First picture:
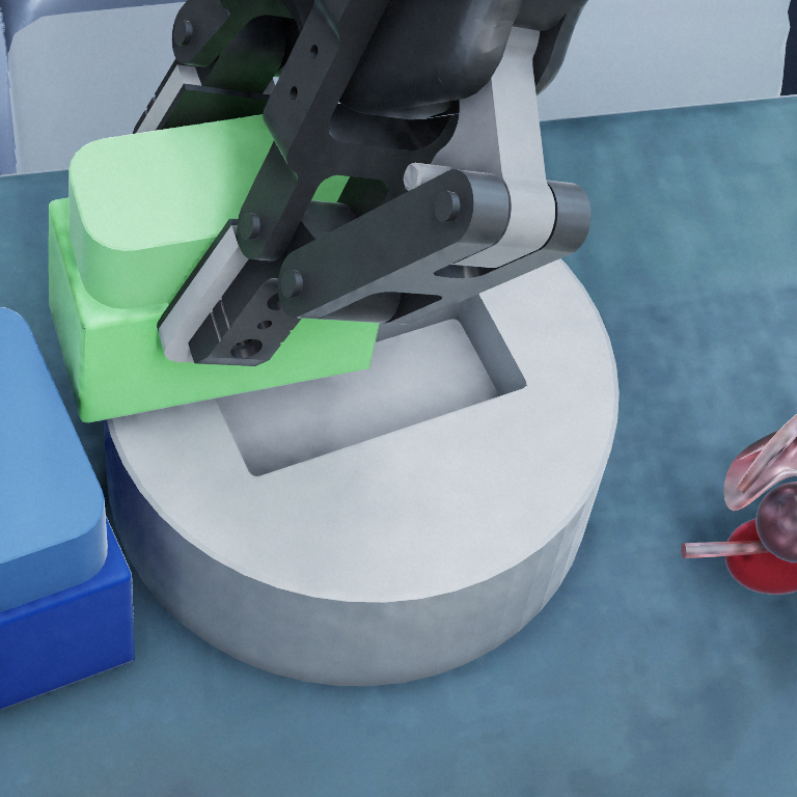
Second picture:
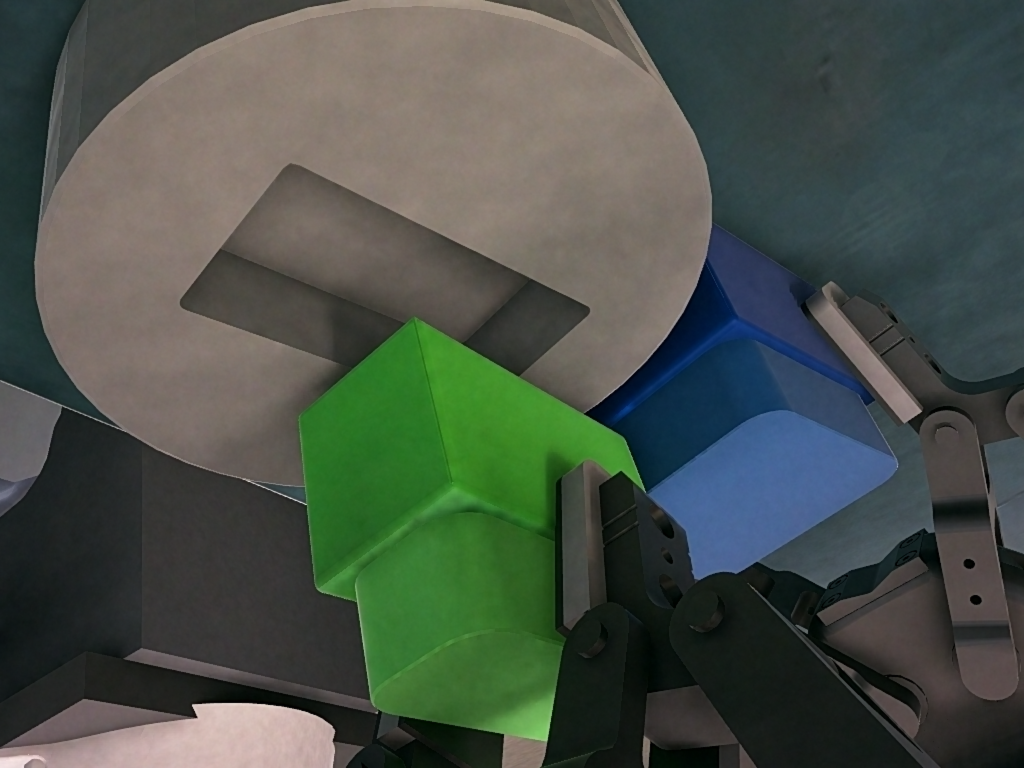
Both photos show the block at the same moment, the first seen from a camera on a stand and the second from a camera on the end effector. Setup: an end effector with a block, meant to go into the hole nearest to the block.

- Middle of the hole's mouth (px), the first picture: (362, 370)
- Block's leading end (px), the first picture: (209, 336)
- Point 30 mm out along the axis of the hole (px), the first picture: (372, 290)
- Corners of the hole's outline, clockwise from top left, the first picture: (193, 353), (465, 270), (530, 386), (251, 478)
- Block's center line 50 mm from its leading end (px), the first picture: (224, 196)
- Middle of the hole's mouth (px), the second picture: (401, 308)
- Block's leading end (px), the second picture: (473, 427)
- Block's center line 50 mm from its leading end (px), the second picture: (534, 657)
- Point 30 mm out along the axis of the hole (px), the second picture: (432, 447)
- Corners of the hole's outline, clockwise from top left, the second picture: (288, 158), (594, 309), (478, 411), (174, 307)
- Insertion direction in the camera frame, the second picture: [-0.24, -0.77, 0.59]
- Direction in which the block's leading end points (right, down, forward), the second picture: [-0.23, -0.74, 0.63]
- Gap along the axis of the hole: 5.5 mm
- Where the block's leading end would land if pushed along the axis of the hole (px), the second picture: (468, 405)
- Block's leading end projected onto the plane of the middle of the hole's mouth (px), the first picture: (209, 351)
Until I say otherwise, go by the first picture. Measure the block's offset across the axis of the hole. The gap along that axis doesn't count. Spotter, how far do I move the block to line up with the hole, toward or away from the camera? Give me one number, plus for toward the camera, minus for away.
+2.1 mm
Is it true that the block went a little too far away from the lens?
Yes
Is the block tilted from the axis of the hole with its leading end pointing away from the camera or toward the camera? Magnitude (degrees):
Away, 0.8 degrees
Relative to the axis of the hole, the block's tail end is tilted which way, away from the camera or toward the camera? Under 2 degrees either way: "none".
none
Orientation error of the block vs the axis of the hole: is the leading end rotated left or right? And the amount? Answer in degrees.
Left, 2.7 degrees
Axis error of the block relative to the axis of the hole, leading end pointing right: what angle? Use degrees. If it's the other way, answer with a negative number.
-2.7
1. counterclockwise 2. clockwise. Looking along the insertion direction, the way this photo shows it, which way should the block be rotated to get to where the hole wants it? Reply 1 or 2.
1
